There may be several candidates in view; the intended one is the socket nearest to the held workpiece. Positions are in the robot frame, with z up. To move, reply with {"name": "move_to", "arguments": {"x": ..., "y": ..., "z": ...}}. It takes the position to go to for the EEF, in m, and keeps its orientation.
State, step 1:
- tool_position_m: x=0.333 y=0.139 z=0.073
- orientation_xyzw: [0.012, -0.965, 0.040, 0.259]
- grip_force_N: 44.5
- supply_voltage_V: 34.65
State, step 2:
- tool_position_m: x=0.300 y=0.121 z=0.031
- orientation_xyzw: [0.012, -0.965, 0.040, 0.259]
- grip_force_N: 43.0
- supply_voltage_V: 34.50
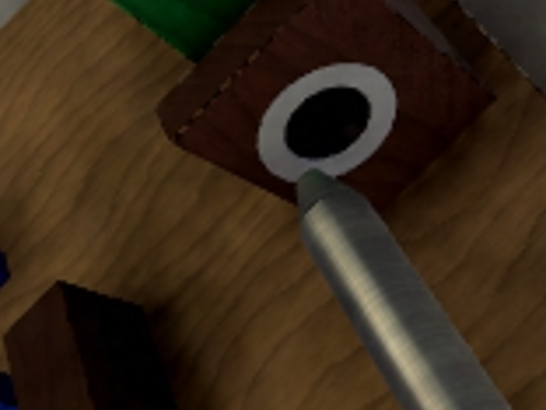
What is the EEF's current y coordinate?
0.121
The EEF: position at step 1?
x=0.333 y=0.139 z=0.073
